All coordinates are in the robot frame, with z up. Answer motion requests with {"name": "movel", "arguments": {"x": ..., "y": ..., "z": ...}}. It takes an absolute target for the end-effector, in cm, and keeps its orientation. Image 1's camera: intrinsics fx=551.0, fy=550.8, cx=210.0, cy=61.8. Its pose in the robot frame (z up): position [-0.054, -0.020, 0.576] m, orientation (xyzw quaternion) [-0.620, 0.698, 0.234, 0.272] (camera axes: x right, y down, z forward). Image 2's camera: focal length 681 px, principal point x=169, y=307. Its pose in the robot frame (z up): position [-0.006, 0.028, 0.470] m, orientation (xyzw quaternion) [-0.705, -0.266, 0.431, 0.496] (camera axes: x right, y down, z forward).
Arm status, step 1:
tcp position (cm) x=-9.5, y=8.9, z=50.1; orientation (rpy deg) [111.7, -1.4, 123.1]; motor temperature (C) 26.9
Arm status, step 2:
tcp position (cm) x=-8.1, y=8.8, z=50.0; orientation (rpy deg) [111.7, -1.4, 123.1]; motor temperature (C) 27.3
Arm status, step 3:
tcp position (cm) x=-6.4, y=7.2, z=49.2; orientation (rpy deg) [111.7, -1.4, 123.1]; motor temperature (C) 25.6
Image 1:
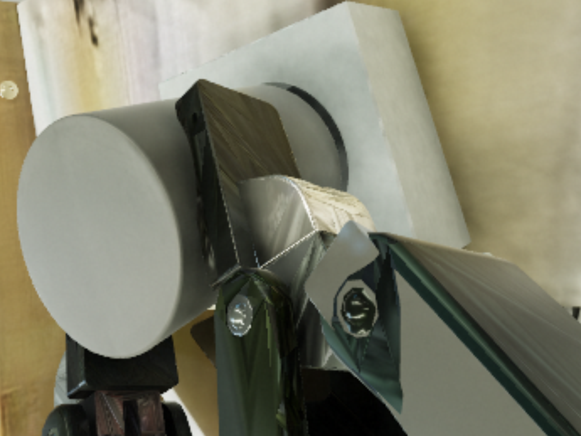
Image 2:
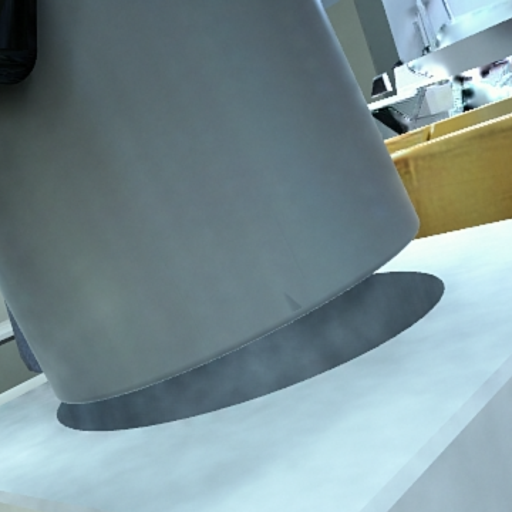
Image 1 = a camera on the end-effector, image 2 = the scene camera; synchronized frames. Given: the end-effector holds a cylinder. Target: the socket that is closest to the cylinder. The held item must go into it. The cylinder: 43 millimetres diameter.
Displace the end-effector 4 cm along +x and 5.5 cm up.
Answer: {"name": "movel", "arguments": {"x": -2.4, "y": 7.2, "z": 54.7}}

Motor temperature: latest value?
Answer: 25.6 C

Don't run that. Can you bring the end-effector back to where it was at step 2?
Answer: {"name": "movel", "arguments": {"x": -8.1, "y": 8.8, "z": 50.0}}
